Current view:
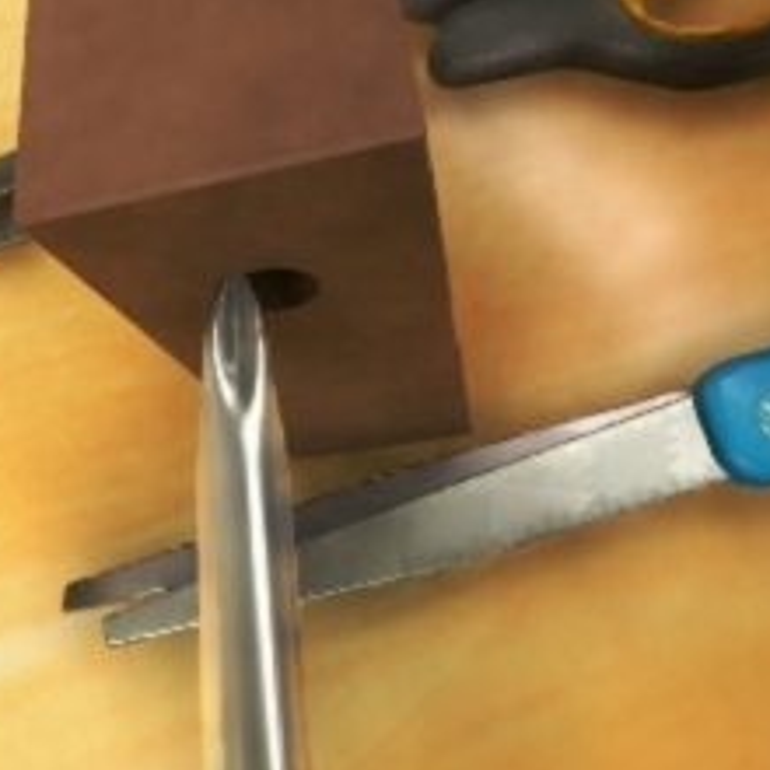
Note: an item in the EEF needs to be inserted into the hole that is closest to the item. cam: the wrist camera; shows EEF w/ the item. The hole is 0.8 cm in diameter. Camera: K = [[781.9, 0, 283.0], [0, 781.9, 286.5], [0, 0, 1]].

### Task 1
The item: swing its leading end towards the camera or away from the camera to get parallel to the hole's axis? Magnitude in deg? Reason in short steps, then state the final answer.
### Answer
Leading end at (234, 283)
20 mm back along its center line: (246, 559)
If it were straight, that would be at (252, 562)
The difference has a component of 2.7 px towards the camera
At about 1.91 px/mm, that's 2.7 / 1.91 = 1.4 mm
Its rear end leans asin(1.4 / 20) = 4° that way, so its leading end points away from the camera
Answer: Towards, 4 degrees
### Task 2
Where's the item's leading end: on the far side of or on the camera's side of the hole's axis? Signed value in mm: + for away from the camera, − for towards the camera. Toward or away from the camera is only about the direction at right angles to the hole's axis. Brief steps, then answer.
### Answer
Leading end at (234, 283), hole at (271, 291)
Gap along the axis ≈ 0.9 mm
Pushed straight in, it lands at (233, 272)
Its miss has a component of 21.7 px towards the camera
Scale that way ≈ 5.6 px/mm
Offset = 21.7 / 5.6 = 3.9 mm
Answer: -3.9
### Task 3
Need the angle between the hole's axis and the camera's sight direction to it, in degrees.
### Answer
65 degrees
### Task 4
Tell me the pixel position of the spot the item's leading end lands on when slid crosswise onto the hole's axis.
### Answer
(272, 302)
